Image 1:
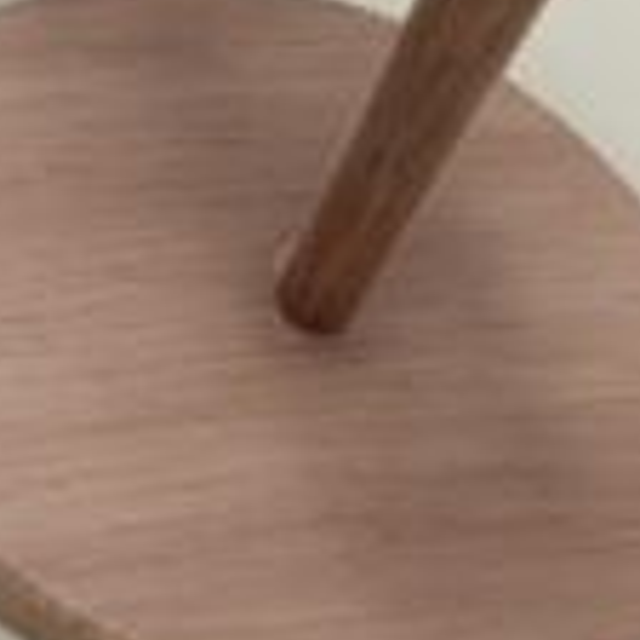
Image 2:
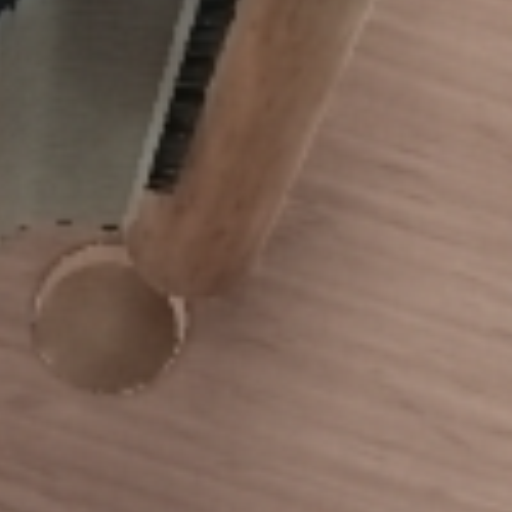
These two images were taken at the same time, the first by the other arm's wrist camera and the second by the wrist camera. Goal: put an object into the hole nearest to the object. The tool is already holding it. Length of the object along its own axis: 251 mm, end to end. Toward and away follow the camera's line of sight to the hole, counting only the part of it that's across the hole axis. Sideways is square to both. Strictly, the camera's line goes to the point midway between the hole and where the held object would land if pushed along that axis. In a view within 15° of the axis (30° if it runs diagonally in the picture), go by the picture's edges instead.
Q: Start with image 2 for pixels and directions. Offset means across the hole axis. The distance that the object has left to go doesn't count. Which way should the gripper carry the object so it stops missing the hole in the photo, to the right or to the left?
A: It should carry it to the left.
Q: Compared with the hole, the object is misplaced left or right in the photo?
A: Right
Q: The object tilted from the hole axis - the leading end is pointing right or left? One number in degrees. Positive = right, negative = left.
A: -1
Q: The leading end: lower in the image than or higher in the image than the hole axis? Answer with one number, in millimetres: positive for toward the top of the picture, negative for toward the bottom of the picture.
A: 7.0
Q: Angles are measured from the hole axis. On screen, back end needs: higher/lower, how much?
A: Lower, 4°
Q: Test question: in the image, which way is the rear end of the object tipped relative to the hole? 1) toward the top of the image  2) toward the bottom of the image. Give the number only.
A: 1
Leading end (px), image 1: (313, 304)
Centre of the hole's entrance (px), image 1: (316, 264)
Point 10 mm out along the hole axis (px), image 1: (334, 221)
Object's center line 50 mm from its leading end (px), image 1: (438, 73)
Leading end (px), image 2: (193, 232)
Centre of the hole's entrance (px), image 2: (110, 316)
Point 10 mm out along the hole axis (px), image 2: (114, 297)
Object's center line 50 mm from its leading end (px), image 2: (260, 38)
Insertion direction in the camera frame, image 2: [-0.15, 0.29, 0.95]
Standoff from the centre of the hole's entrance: 1.5 mm
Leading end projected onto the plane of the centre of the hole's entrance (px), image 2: (191, 235)
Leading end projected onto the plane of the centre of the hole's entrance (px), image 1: (310, 311)
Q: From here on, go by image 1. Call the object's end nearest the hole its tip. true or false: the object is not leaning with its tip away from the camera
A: false
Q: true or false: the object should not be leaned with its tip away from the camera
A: true
